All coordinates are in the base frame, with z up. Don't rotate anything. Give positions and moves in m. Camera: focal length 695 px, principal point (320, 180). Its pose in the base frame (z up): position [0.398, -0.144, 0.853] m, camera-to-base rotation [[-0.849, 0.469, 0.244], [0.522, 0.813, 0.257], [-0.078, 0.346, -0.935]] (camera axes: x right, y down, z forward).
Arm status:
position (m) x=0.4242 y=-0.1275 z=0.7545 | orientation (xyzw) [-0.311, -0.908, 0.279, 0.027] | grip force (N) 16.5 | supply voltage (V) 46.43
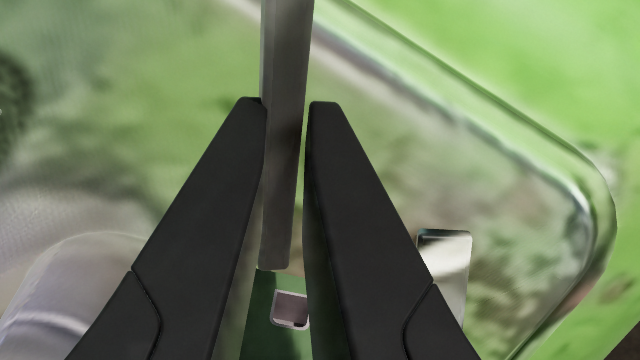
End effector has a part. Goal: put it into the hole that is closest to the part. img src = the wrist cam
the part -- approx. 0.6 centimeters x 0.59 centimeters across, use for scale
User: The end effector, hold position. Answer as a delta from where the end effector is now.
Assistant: x=0.0000 y=0.0000 z=0.0000
